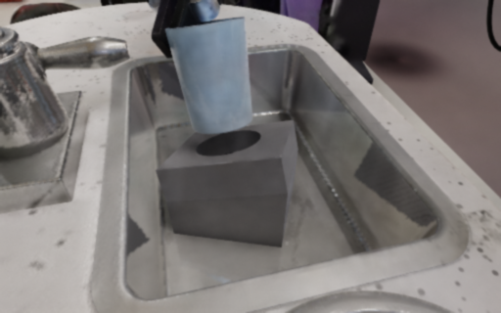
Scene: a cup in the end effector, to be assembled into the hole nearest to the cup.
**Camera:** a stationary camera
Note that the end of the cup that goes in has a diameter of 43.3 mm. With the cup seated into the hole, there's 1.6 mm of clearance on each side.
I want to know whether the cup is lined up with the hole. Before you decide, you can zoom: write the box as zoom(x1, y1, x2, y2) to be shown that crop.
zoom(100, 0, 330, 230)
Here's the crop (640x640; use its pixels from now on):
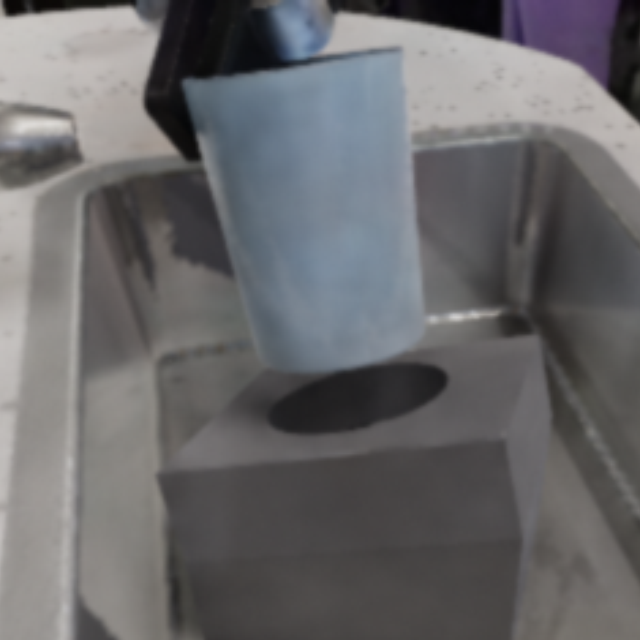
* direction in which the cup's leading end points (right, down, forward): [0.13, 0.90, 0.41]
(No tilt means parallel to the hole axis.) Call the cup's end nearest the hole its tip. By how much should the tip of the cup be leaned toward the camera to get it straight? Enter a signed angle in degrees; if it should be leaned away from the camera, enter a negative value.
3°
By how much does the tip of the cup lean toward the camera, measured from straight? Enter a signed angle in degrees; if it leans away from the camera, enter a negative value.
-3°
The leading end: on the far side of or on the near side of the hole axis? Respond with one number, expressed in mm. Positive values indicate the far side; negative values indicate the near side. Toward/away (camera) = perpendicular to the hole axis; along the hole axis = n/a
0
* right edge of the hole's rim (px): (447,374)
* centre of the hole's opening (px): (357,396)
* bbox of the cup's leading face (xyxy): [258, 317, 425, 375]
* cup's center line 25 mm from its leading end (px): (324,244)
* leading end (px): (342,344)
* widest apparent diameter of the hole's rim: 185 px
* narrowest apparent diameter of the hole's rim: 59 px
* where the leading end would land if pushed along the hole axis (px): (355,396)
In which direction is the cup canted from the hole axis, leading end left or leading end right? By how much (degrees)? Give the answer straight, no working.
4° left
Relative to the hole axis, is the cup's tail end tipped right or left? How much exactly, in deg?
4° right
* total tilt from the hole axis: 4°
